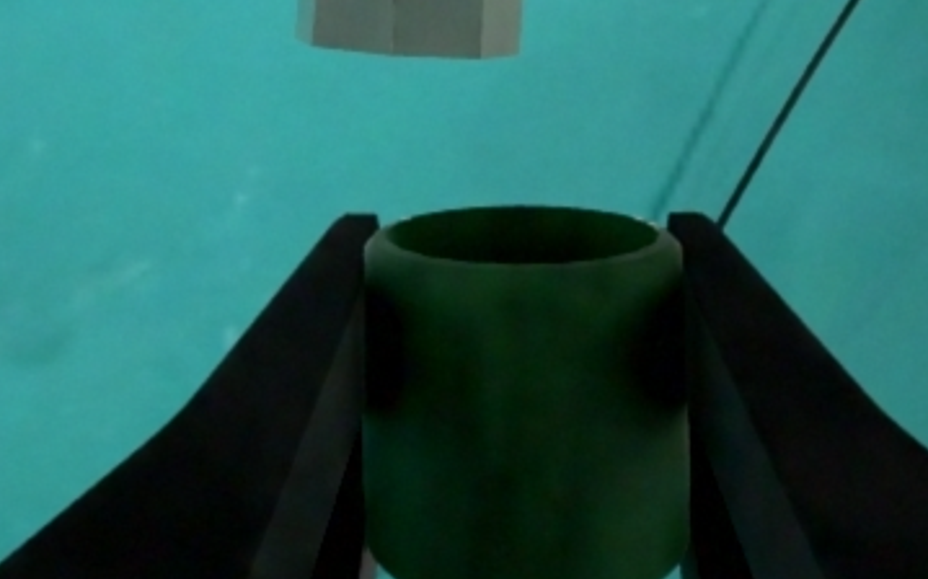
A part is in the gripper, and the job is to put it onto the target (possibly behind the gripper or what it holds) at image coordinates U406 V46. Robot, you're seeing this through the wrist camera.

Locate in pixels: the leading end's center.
(521, 231)

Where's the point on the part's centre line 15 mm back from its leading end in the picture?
(524, 446)

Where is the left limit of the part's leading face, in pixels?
(362, 232)

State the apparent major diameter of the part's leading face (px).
320

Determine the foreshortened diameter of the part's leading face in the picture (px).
69

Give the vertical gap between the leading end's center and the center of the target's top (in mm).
12

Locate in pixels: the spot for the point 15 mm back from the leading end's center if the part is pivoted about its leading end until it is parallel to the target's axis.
(508, 446)

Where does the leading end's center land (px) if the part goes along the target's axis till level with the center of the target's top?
(531, 68)

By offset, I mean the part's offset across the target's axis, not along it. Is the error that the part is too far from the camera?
No

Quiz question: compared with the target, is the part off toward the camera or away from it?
Toward it

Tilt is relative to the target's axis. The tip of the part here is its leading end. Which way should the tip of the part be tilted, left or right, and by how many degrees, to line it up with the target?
Right, 4 degrees

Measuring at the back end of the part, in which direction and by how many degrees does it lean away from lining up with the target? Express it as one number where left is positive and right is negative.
-4°

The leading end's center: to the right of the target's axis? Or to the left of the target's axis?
Right

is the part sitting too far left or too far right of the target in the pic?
too far right
